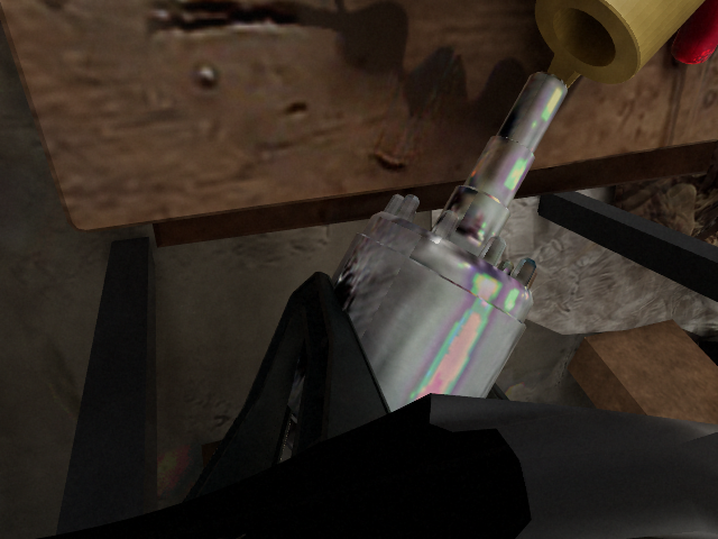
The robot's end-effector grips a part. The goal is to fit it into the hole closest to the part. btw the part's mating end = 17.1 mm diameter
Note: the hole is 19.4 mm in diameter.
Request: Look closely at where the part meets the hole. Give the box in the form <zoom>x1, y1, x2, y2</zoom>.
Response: <zoom>330, 0, 680, 350</zoom>
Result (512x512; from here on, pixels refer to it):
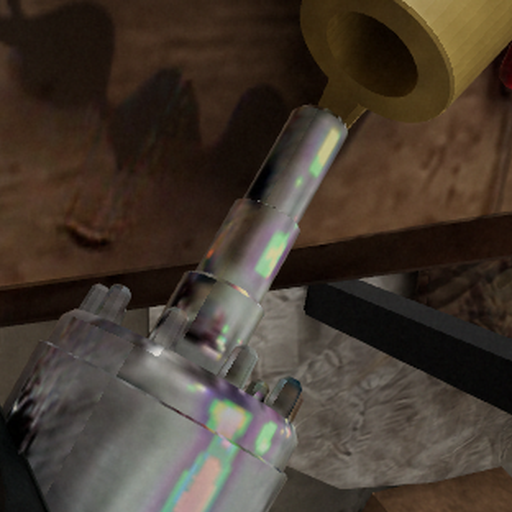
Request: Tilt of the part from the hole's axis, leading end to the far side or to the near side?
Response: Far side
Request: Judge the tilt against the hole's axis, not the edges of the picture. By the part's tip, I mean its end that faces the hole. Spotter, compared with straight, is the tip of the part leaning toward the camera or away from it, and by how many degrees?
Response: Away from the camera, 2°
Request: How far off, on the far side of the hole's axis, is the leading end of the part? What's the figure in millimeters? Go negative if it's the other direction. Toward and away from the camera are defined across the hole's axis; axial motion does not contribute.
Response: 8.6
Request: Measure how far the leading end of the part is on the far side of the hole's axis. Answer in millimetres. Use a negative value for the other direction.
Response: 8.6
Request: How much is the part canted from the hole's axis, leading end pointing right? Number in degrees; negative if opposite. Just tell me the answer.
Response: -14
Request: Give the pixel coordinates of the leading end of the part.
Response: (321, 119)
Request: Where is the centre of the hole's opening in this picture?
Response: (370, 56)
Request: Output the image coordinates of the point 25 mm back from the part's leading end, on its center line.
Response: (257, 234)
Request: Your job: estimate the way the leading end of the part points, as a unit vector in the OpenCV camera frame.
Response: [0.49, -0.87, -0.04]
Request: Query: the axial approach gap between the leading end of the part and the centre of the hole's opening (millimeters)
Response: 10.0 mm
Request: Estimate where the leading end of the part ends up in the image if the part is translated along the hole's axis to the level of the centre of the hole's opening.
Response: (358, 80)
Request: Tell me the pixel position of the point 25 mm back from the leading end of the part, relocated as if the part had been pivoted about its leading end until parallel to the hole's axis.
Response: (231, 218)
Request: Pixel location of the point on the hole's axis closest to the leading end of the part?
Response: (331, 98)
